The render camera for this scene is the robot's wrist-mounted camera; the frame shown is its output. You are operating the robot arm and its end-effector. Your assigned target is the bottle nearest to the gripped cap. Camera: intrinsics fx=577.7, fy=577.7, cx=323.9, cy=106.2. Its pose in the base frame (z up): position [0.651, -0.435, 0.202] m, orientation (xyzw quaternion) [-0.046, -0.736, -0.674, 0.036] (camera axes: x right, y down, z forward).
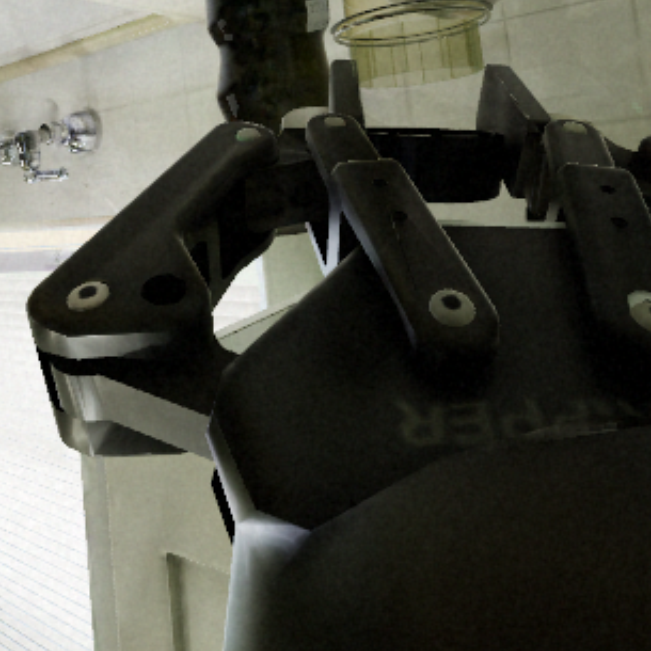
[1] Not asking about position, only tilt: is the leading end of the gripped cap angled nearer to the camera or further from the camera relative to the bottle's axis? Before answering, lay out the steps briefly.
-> If it were straight, the gripped cap would be seen about 89° from end-on
It's seen about 93° from end-on
Its tail end leans 93 - 89 = 4° further from the camera, so its leading end points nearer to the camera
So: nearer
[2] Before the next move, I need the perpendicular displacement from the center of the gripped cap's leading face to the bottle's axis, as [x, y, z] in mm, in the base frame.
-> [0.3, -0.1, 0.0]
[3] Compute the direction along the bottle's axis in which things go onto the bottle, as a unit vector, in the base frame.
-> [0.00, 0.00, -1.00]
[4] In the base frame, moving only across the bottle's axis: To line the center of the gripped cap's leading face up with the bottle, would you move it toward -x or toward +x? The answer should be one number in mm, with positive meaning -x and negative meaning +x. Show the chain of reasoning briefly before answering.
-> Move to the right ≈ -0.3 mm, along [-0.99, -0.16, 0.00]
Move further from the camera ≈ -0.1 mm, along [-0.16, 0.99, 0.00]
x: -0.3 × -0.99 + -0.1 × -0.16 = 0.3 mm
So: -0.3
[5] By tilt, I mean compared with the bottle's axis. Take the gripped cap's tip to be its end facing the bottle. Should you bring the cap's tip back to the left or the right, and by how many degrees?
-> The left, 9°
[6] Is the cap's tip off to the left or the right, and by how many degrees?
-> The right, 9°
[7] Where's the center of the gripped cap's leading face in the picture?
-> [425, 130]
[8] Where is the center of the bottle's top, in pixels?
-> [417, 78]
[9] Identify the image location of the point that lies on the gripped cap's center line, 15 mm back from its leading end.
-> [423, 186]
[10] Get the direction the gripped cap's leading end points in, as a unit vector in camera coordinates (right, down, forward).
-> [0.03, -1.00, -0.02]
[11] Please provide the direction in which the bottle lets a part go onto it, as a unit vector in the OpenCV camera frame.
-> [-0.12, -0.99, 0.09]
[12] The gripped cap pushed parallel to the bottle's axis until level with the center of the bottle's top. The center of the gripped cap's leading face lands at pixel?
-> [418, 78]
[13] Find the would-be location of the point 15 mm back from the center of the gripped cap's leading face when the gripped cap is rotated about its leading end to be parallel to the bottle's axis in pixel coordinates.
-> [432, 187]
